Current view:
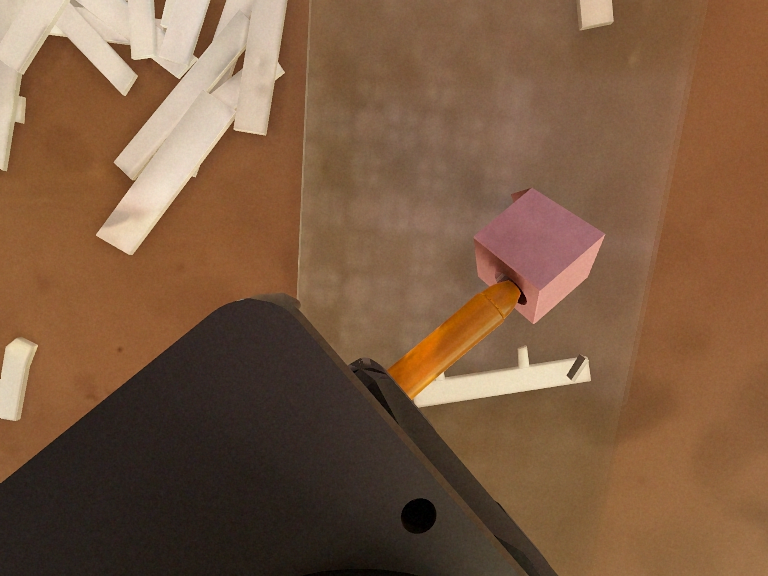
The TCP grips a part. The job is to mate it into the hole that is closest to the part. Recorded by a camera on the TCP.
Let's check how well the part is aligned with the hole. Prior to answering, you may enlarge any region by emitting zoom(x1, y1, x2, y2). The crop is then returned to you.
zoom(420, 180, 620, 380)
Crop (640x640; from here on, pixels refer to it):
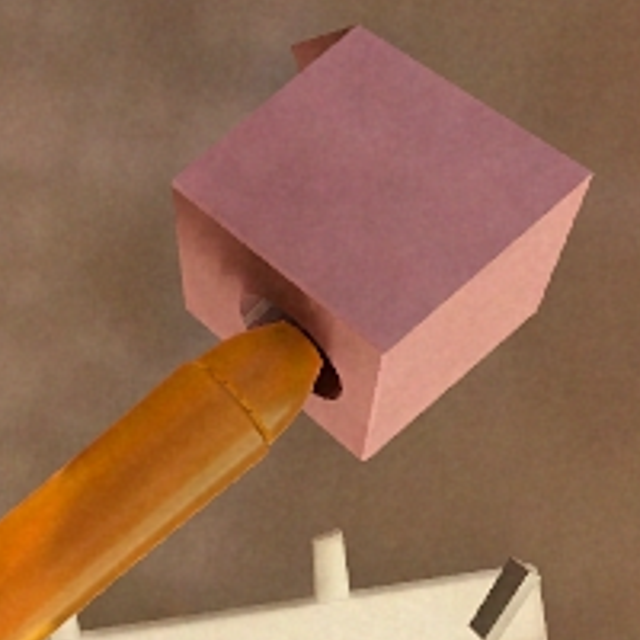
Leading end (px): (302, 342)
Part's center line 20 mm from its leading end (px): (168, 455)
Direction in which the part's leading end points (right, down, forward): [0.76, -0.64, 0.01]
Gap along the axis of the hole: 0.001 m
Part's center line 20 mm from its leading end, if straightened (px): (171, 454)
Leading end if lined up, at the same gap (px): (280, 354)
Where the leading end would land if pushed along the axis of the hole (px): (310, 334)
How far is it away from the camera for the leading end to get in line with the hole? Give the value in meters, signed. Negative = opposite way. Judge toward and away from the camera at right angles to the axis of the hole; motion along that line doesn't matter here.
0.008
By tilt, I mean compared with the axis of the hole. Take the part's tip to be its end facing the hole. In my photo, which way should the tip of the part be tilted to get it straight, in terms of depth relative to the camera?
Away from the camera
